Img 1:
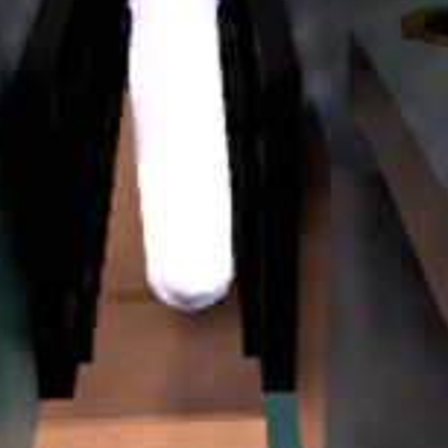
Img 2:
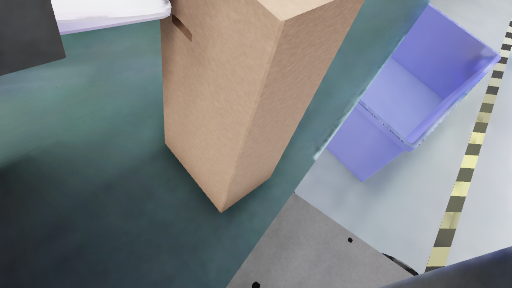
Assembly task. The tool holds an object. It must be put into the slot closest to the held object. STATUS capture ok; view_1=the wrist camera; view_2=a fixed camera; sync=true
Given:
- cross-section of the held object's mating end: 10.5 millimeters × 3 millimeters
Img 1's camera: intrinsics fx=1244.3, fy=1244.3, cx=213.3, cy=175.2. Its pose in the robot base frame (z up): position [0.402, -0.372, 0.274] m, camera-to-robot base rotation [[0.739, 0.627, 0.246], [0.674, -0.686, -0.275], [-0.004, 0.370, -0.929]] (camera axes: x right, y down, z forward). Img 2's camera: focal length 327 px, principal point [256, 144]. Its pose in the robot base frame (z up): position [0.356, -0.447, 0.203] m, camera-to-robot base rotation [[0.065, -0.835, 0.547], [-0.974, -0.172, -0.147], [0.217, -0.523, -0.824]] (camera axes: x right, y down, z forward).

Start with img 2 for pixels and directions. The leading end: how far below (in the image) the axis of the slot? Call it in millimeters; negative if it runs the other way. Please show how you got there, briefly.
Leading end at [167, 3], slot at [181, 27]
Gap along the axis ≈ 1.6 mm
Pushed straight in, it lands at [172, 2]
Its miss has a component of 26.6 px up in the image
Scale that way ≈ 3.37 px/mm
Offset = 26.6 / 3.37 = 7.9 mm
Final answer: -7.9
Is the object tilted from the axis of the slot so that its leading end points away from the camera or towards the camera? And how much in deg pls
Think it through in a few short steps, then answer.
If it were straight, the object would be seen about 64° from end-on
It's seen about 57° from end-on
Its rear end leans 64 - 57 = 7° towards the camera, so its leading end points away from the camera
Final answer: Away, 7°
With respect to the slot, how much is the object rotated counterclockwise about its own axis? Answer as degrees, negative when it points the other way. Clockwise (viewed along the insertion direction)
2
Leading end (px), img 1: [192, 302]
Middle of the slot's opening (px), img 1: [150, 295]
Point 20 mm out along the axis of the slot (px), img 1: [140, 151]
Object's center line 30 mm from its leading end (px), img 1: [178, 93]
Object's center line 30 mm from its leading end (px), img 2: [69, 13]
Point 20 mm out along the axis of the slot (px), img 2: [125, 46]
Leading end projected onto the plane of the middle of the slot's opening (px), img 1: [192, 314]
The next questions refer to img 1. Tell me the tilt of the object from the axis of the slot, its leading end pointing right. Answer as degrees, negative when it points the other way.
1
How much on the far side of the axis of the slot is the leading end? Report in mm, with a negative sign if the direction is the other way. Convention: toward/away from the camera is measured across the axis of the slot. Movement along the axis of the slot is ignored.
-5.9
